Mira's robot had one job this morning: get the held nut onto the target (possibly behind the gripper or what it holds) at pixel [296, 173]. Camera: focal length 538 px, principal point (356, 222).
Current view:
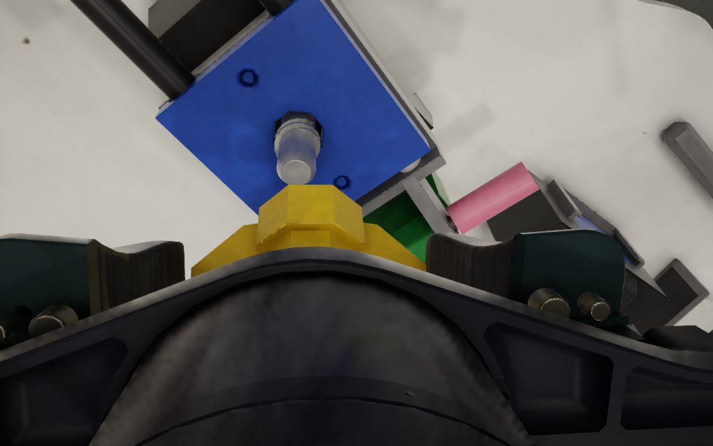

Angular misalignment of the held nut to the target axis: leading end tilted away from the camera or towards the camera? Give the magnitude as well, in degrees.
Towards, 10°
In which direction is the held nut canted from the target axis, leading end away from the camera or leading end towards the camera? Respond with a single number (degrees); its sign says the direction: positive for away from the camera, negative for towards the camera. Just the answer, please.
-10
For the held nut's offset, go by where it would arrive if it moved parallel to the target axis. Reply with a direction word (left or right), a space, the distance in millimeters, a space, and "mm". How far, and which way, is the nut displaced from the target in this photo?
right 5.8 mm
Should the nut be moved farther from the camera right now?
Yes
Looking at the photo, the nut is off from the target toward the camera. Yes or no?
Yes
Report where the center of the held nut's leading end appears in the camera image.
(310, 221)
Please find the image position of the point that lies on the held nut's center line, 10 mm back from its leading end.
(311, 242)
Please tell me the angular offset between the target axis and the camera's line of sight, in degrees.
30°
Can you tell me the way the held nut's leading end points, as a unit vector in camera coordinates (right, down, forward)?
[-0.06, -0.71, 0.71]
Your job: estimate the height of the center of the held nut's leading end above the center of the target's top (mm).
37.0 mm
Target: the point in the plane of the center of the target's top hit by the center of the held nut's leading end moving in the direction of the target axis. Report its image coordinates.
(310, 168)
